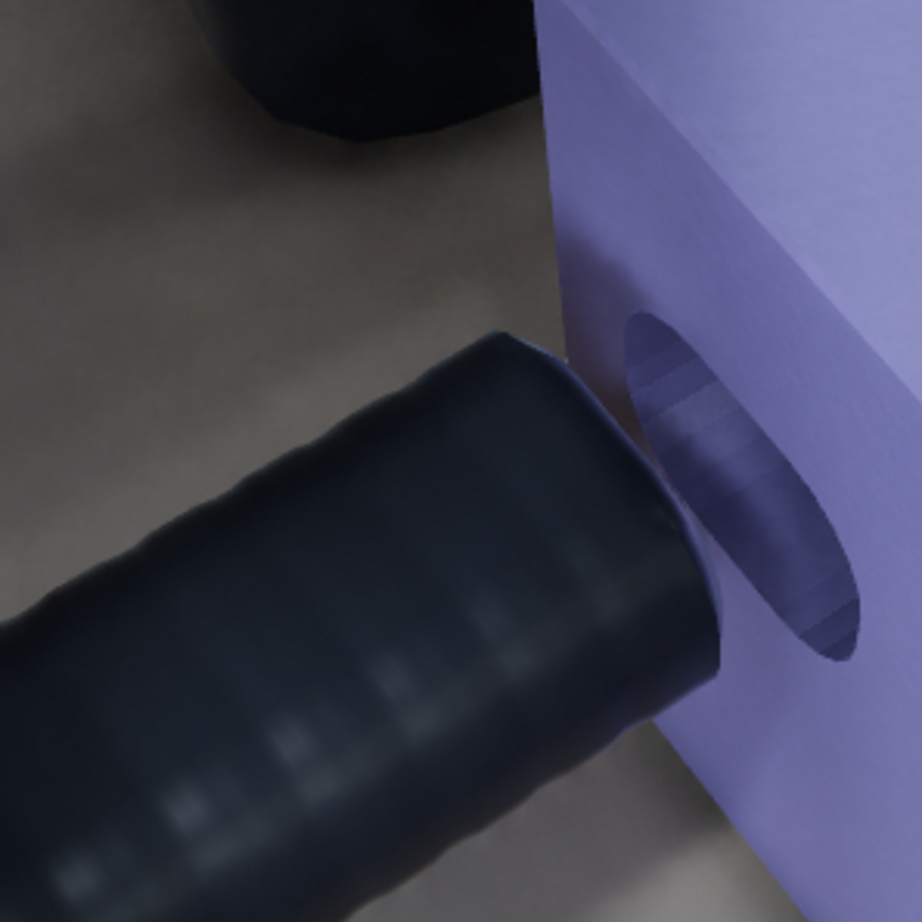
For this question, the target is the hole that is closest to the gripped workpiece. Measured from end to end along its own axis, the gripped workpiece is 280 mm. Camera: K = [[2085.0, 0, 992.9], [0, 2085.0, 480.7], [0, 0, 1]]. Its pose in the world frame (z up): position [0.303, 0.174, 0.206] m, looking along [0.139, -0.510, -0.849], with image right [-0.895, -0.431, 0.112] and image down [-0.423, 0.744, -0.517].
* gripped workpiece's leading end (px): [625, 489]
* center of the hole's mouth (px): [737, 489]
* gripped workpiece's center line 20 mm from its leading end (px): [387, 640]
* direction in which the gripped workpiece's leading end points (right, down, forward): [0.76, -0.52, 0.38]
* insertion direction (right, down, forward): [0.77, -0.50, 0.40]
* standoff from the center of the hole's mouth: 7.8 mm
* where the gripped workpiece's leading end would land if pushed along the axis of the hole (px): [713, 437]
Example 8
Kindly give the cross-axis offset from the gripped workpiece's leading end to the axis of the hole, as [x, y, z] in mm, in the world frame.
[-2.9, 1.3, -3.3]
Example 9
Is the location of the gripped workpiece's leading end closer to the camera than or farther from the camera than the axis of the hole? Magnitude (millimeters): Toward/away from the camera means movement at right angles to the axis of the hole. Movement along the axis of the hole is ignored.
1.5 mm closer
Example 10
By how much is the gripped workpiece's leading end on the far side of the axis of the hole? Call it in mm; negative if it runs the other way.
-1.5
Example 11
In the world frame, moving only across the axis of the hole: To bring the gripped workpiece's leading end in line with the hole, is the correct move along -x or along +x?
-x
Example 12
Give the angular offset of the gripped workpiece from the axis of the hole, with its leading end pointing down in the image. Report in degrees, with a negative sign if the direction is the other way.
-1
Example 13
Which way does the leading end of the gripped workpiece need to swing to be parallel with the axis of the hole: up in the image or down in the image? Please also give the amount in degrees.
1° down
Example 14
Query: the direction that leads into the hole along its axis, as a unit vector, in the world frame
[-0.42, -0.91, 0.00]
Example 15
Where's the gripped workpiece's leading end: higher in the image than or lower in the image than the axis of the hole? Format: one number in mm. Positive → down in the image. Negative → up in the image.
-4.3
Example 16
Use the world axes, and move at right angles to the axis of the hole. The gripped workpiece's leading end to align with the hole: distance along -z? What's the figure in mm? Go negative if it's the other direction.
3.3
